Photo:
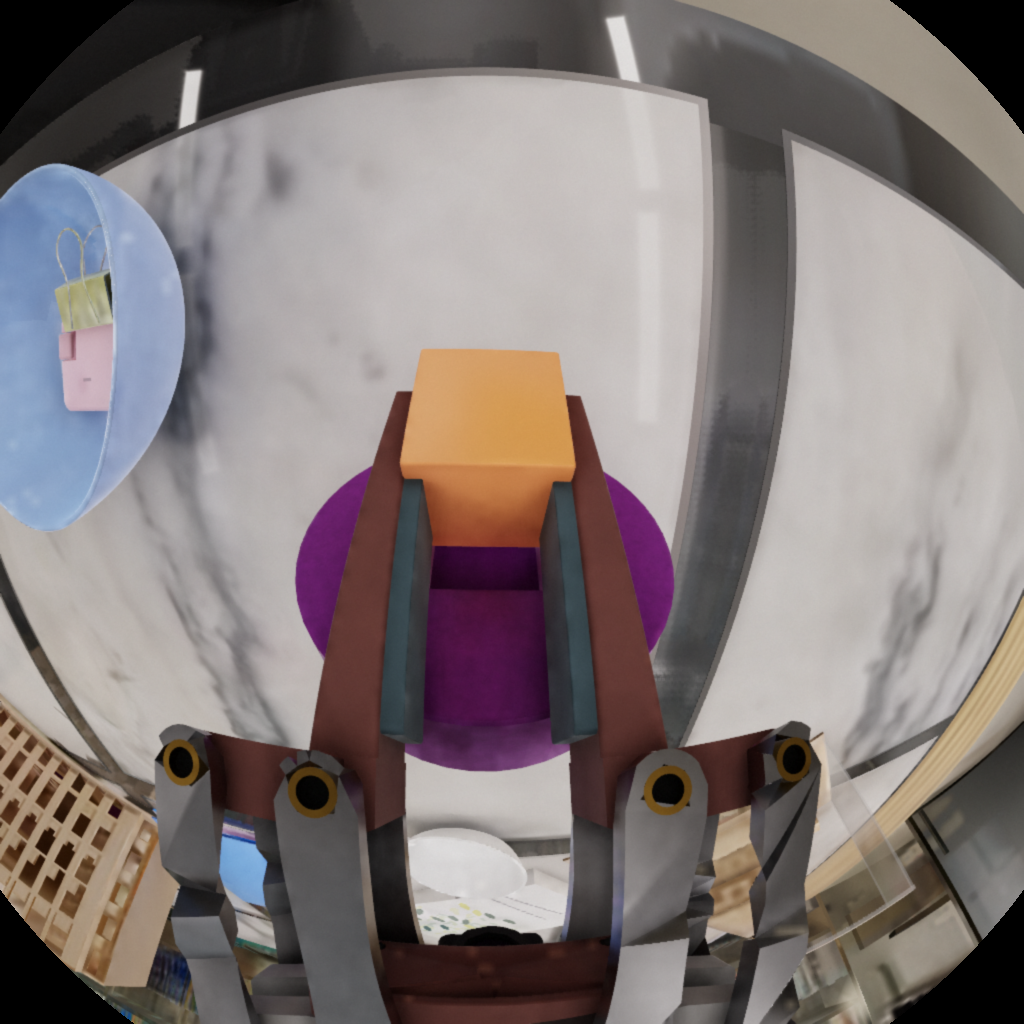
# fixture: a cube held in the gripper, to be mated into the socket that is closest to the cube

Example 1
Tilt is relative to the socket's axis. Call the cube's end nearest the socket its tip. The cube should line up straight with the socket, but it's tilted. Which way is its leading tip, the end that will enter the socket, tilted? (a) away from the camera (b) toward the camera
a
